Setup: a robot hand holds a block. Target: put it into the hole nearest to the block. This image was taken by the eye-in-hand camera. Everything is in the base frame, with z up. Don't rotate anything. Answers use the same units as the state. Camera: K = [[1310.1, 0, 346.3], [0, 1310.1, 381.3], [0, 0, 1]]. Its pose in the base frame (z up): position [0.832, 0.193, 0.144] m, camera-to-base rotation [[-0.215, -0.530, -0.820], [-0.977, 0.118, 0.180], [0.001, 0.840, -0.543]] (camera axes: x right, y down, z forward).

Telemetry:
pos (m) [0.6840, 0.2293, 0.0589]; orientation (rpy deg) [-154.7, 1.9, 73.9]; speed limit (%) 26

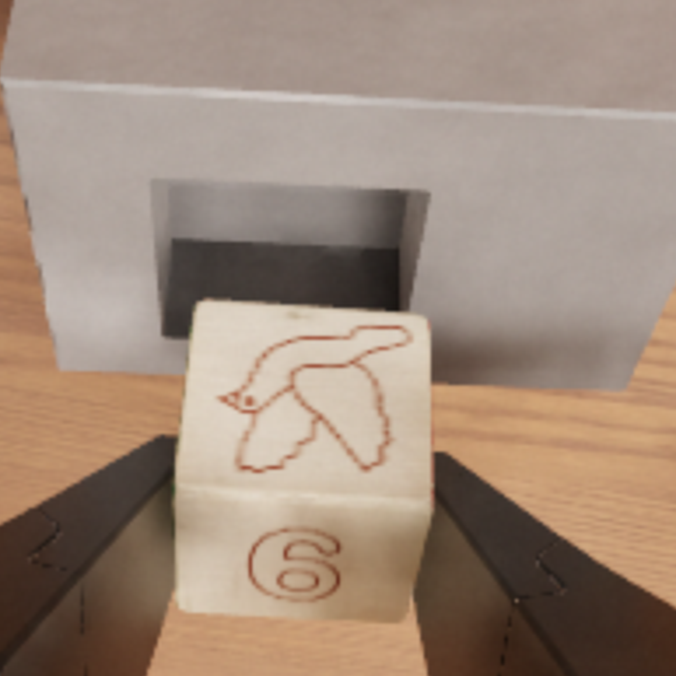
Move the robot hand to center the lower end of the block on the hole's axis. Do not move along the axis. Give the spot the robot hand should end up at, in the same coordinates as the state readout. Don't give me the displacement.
[0.6976, 0.2287, 0.0589]
